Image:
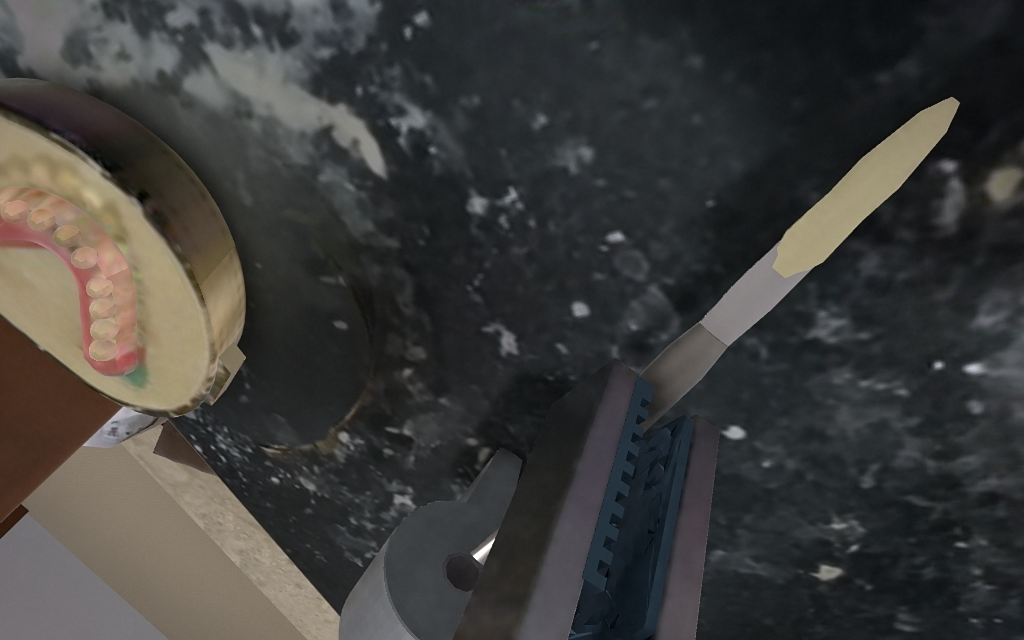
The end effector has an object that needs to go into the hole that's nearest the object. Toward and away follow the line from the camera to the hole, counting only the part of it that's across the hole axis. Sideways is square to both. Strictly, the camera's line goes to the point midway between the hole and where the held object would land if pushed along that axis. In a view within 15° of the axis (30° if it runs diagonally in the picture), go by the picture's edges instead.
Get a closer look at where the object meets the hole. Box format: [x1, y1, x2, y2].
[360, 510, 490, 640]
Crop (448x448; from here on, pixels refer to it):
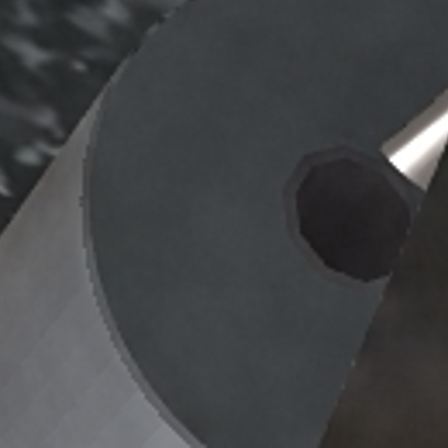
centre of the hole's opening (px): (355, 218)
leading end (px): (412, 173)
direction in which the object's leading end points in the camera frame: [-0.57, 0.70, 0.43]
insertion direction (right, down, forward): [-0.44, 0.67, 0.60]
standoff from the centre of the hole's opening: 22.5 mm
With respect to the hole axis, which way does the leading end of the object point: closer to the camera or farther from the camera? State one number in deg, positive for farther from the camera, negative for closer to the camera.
-12
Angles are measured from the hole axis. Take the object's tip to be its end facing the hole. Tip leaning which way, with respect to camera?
Toward the camera.
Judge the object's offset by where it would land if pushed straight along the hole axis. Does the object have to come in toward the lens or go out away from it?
out
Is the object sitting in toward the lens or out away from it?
in
